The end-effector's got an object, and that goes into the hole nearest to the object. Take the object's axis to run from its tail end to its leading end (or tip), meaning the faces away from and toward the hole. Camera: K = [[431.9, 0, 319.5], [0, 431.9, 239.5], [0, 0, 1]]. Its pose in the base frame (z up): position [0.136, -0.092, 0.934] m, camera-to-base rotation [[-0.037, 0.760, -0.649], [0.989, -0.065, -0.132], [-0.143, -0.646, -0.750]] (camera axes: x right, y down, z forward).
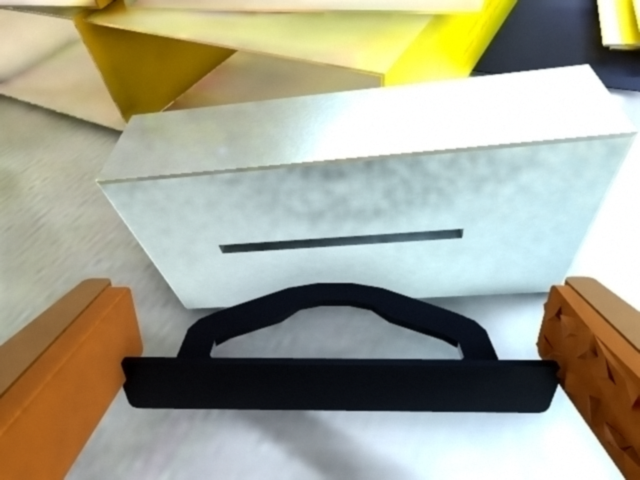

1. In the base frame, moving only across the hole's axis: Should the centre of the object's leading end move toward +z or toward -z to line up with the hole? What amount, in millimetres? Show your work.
Move to the right ≈ 0.3 mm, along [0.00, 0.99, -0.12]
Move further from the camera ≈ 0.0 mm, along [0.00, -0.12, -0.99]
z: 0.3 × -0.12 + 0.0 × -0.99 = 0.0 mm
Answer: 0.0 mm
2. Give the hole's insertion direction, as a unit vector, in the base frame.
[-1.00, 0.00, 0.00]
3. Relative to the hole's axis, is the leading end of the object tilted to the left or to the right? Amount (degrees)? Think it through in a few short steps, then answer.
Leading end at (335, 285)
20 mm back along its center line: (335, 364)
If it were straight, that would be at (333, 386)
The difference has a component of 1.8 px to the right
At about 6.26 px/mm, that's 1.8 / 6.26 = 0.3 mm
Its tail end leans asin(0.3 / 20) = 1° that way, so its leading end points to the left
Answer: 1 degree left
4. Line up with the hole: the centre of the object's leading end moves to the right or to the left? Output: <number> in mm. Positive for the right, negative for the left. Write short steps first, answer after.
Leading end at (335, 285), hole at (337, 241)
Gap along the axis ≈ 11.3 mm
Pushed straight in, it lands at (335, 241)
Its miss has a component of 1.2 px to the left
Scale that way ≈ 4.73 px/mm
Offset = 1.2 / 4.73 = 0.3 mm
Answer: 0.3
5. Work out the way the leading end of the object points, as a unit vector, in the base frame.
[-0.95, -0.05, -0.31]
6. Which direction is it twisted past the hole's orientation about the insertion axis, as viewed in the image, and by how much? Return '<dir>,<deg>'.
clockwise,7
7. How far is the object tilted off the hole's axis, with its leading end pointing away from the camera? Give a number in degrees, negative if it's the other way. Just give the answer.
19
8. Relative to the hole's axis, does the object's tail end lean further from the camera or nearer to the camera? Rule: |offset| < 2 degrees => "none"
nearer
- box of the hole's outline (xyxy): [218, 228, 463, 253]
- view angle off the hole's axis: 50 degrees
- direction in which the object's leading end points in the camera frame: [0.03, -0.51, 0.86]
